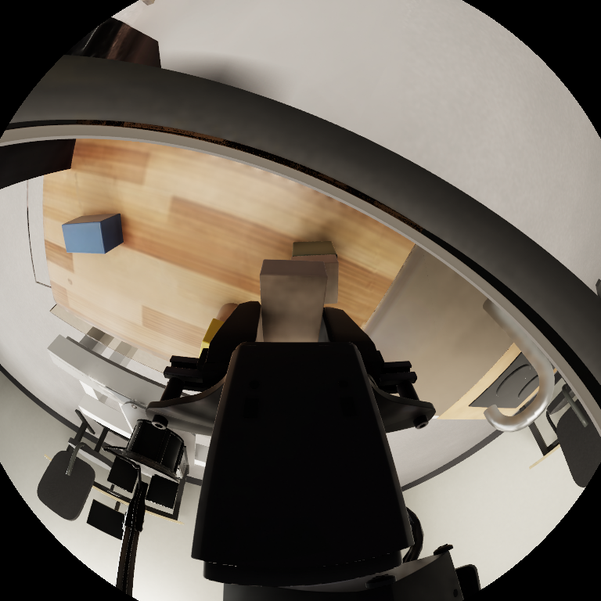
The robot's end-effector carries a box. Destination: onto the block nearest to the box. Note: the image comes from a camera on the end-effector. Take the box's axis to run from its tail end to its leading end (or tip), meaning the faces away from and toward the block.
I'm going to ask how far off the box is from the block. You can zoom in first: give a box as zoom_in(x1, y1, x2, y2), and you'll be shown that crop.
zoom_in(190, 230, 380, 420)
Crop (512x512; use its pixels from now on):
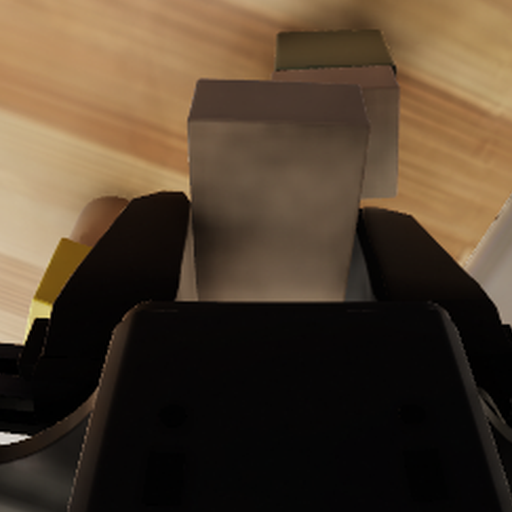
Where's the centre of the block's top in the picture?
(337, 148)
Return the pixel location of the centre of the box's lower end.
(272, 214)
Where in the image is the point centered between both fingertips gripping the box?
(271, 243)
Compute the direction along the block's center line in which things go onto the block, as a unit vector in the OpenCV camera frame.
[-0.01, -0.53, 0.85]
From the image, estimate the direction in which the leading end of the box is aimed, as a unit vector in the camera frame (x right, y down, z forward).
[-0.03, -0.59, 0.80]
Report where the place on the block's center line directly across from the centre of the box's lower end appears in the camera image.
(345, 209)
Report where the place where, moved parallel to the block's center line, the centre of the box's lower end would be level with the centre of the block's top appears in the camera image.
(274, 153)
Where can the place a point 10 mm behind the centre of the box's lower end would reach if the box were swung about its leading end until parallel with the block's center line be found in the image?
(271, 244)
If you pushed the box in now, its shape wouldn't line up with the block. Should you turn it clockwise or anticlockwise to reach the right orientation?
Turn it anticlockwise.
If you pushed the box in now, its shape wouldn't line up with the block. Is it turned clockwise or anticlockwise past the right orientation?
It's turned clockwise past it.
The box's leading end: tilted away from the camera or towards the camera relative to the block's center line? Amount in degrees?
5 degrees towards
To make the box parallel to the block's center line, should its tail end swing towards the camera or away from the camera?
Towards
